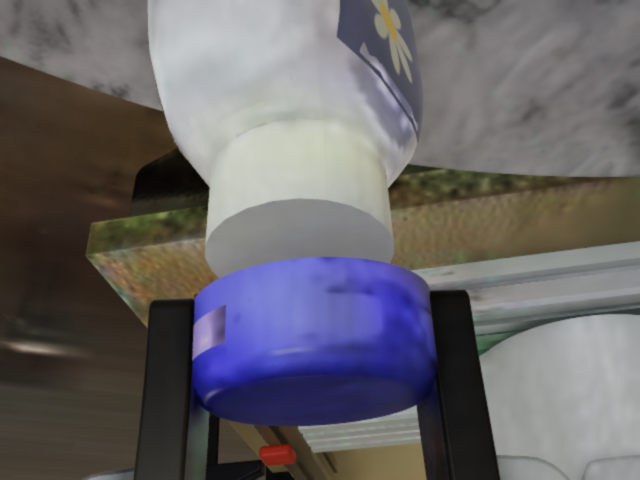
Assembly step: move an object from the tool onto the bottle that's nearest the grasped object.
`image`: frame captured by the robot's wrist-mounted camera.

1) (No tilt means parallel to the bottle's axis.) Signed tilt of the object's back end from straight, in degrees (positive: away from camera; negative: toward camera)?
+8°
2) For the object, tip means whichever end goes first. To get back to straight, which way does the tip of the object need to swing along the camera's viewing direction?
Away from the camera
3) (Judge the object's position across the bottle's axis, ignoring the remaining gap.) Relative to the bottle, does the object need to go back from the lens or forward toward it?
Back from the lens, 8.4 mm.
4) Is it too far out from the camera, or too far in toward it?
Too far in toward the camera, 8.4 mm.
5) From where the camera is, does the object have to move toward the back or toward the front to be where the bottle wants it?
back
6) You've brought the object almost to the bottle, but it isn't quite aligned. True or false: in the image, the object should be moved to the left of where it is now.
True
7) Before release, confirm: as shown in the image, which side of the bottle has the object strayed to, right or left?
Right
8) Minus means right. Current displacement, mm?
-1.8 mm
